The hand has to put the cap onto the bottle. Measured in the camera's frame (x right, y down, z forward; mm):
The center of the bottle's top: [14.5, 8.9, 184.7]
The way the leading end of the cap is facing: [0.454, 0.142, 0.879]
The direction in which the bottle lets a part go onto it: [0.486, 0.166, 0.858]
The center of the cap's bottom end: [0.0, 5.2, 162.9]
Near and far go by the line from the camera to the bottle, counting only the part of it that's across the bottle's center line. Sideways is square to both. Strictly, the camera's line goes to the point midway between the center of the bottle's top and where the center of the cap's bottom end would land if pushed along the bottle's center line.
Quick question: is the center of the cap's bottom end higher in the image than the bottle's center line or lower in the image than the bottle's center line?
lower
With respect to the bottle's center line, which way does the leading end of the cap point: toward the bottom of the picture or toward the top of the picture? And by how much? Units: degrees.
1° up
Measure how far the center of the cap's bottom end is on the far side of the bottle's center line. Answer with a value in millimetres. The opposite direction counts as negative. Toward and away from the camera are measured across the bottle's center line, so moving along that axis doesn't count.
1.7
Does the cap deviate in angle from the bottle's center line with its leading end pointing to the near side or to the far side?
far side
